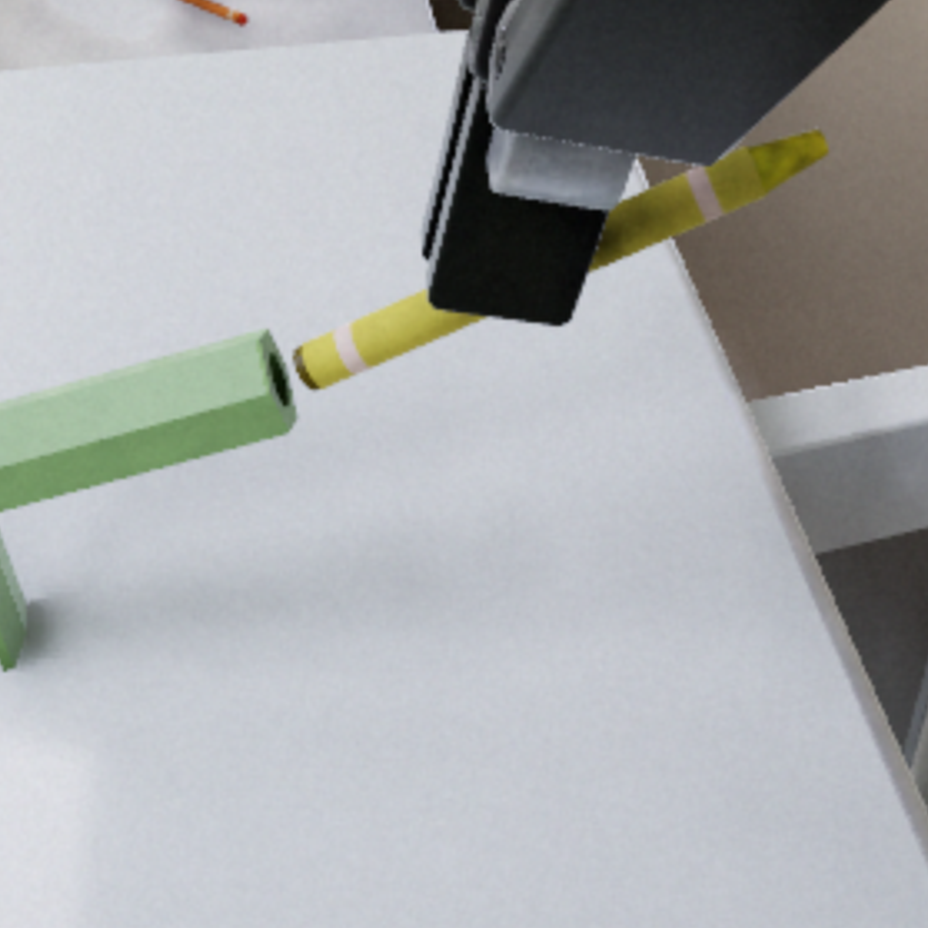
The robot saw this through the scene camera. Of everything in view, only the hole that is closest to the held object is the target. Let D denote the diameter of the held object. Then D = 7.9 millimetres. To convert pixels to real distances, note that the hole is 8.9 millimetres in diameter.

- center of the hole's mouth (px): (279, 379)
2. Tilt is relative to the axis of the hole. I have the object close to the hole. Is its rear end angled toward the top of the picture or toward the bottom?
Top
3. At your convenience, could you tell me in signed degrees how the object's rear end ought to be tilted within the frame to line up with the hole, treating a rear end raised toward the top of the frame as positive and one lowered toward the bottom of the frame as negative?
-8°
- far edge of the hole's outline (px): (284, 378)
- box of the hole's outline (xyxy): [269, 352, 288, 407]
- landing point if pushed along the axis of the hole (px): (278, 377)
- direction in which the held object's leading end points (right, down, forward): [-0.90, 0.38, 0.23]
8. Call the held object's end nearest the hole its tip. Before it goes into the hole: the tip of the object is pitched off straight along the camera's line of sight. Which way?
Away from the lens
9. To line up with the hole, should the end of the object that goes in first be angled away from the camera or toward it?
toward
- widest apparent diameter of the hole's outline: 57 px
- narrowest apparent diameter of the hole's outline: 12 px
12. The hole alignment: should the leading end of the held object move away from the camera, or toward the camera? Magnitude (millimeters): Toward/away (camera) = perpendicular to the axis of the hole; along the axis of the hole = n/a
Hard to tell from this view: probably between 7.0 mm toward and 4.0 mm away. A closer look or another angle would help.
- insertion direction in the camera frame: [-0.96, 0.26, 0.06]
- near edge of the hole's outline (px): (273, 381)
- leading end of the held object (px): (304, 370)
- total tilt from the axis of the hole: 13°
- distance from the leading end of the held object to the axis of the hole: 0.4 mm
